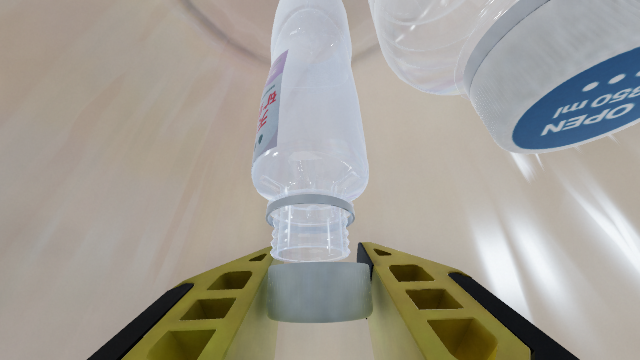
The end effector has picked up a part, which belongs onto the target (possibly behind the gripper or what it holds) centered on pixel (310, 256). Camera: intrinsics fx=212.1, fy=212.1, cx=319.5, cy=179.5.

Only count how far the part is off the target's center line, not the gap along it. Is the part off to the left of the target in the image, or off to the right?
It's off to the right.

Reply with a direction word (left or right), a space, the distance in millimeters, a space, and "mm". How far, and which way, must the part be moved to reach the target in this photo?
left 3.0 mm

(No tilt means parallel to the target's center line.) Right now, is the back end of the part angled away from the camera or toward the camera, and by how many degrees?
Away from the camera, 4.2 degrees

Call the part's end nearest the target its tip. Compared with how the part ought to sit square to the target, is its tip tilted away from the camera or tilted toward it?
Toward it

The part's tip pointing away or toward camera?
toward
